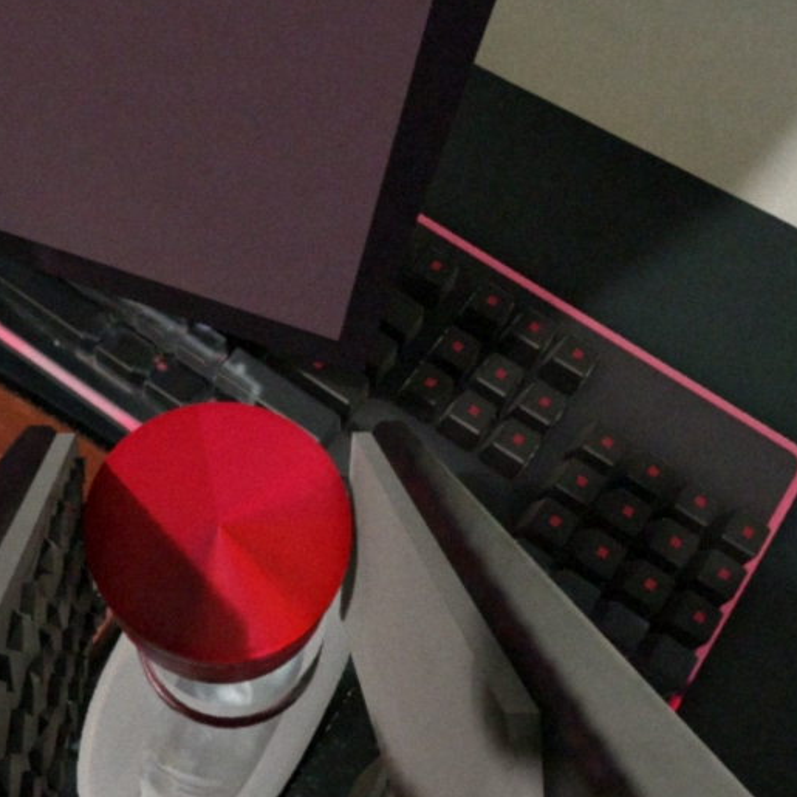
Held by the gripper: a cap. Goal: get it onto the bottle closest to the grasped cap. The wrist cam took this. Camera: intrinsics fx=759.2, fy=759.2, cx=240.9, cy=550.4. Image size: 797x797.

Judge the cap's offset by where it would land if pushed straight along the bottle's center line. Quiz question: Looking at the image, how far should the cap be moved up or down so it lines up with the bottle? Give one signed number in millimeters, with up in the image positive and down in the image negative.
-5.2 mm

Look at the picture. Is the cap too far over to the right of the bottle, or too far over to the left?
left
